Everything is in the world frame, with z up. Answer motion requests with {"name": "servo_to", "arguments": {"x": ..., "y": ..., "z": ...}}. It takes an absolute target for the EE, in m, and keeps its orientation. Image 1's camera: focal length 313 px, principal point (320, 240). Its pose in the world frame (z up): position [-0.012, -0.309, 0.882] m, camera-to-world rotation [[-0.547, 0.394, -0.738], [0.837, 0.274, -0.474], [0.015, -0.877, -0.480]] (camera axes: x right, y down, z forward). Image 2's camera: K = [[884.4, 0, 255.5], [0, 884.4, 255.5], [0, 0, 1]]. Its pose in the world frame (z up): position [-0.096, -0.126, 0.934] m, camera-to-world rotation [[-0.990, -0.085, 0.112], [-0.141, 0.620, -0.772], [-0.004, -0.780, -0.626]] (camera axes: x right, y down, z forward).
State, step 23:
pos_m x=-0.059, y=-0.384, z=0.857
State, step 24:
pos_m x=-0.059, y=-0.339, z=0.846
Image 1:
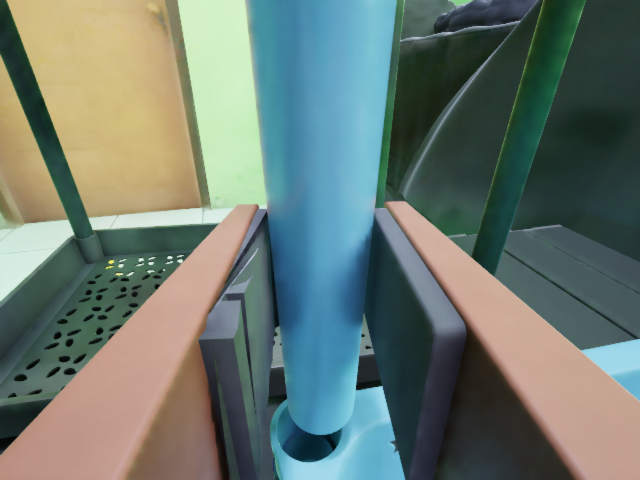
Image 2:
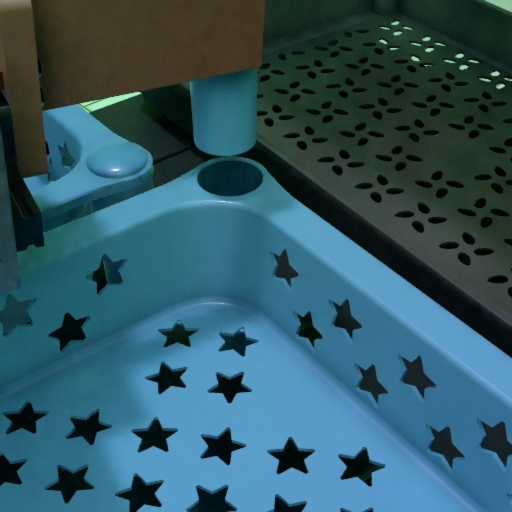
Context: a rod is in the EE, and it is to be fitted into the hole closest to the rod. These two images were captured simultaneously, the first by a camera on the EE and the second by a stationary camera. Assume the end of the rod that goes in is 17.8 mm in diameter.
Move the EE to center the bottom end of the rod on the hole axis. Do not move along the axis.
{"name": "servo_to", "arguments": {"x": -0.059, "y": -0.343, "z": 0.846}}
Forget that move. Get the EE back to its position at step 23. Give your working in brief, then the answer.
Now at x=-0.059, y=-0.339, z=0.846
Move by x=0.000, y=-0.045, z=0.011
x: -0.059 + 0.000 = -0.059
y: -0.339 - 0.045 = -0.384
z: 0.846 + 0.011 = 0.857
So: {"name": "servo_to", "arguments": {"x": -0.059, "y": -0.384, "z": 0.857}}
